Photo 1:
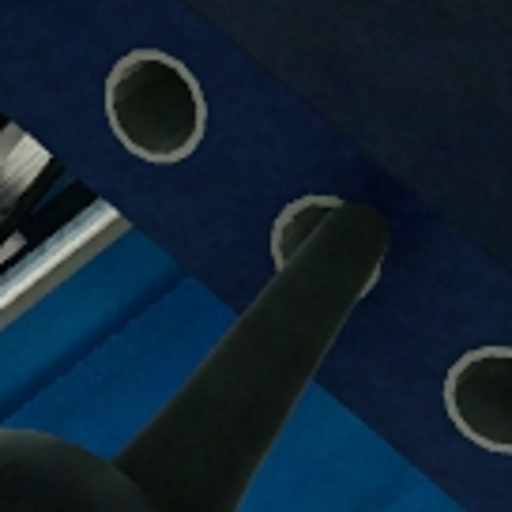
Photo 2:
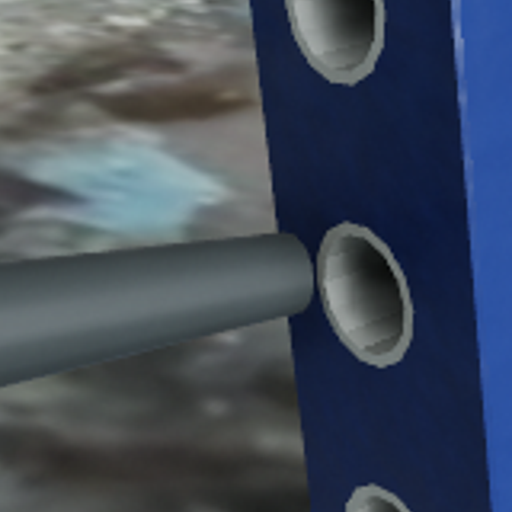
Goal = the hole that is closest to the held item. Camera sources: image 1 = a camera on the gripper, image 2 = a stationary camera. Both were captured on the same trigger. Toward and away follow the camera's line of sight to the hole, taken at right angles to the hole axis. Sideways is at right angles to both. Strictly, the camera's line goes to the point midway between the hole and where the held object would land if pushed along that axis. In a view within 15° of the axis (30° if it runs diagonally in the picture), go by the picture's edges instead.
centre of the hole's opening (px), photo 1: [325, 251]
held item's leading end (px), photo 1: [355, 233]
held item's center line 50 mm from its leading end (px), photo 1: [166, 500]
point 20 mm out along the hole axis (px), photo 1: [236, 332]
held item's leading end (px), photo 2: [289, 273]
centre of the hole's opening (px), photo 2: [363, 295]
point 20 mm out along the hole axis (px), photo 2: [173, 366]
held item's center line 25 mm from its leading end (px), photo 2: [32, 318]
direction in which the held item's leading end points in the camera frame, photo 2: [0.77, -0.13, 0.62]
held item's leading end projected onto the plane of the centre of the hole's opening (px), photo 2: [317, 263]
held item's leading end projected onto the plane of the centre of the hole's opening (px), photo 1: [368, 221]
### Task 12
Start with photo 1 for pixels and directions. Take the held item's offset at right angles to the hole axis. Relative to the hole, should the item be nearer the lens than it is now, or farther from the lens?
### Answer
Farther
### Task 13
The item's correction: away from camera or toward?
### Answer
Away from the camera.
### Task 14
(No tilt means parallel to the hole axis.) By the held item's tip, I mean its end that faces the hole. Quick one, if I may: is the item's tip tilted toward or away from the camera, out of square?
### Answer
Away
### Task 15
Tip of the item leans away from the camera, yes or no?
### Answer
Yes
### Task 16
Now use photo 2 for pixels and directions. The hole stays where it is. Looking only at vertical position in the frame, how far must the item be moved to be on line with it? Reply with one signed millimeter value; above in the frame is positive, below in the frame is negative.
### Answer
-4.1 mm
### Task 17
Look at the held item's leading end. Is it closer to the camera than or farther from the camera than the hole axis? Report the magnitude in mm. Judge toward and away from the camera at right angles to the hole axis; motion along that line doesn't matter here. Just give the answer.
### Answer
farther, 5.3 mm
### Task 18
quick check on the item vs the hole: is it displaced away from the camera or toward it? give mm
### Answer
away from the camera, 5.3 mm
